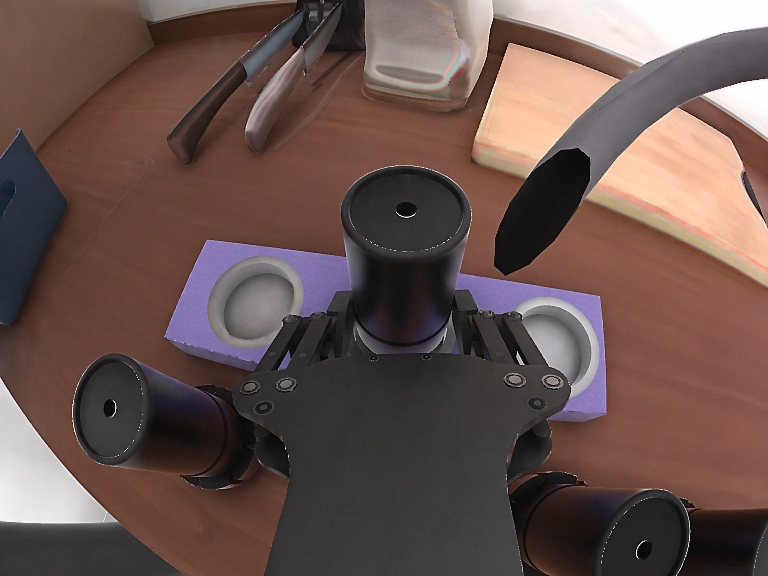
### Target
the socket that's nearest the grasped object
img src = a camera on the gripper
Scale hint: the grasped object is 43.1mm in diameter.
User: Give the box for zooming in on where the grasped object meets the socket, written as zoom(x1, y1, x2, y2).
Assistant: zoom(230, 100, 540, 410)
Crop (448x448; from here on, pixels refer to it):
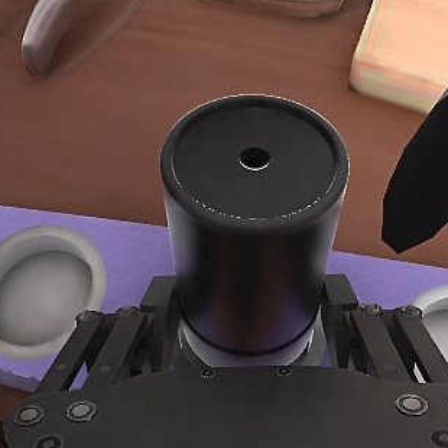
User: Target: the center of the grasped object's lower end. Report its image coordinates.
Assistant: [247, 316]
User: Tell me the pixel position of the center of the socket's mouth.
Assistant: [245, 324]
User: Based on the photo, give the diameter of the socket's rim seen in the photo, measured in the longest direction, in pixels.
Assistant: 136 px
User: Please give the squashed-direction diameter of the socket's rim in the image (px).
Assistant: 125 px
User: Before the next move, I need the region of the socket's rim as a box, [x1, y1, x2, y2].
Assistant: [177, 264, 313, 389]
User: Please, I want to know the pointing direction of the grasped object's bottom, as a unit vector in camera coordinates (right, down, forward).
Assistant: [0.02, 0.52, 0.85]
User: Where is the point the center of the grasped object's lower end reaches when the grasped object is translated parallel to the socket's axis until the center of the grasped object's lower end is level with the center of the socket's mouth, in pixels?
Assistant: [247, 324]
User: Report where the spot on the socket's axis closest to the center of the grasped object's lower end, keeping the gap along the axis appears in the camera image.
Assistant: [245, 316]
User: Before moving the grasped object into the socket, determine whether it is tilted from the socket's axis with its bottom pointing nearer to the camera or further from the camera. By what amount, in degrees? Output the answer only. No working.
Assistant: Nearer, 3 degrees
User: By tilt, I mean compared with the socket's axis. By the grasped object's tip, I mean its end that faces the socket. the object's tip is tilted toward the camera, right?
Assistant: yes
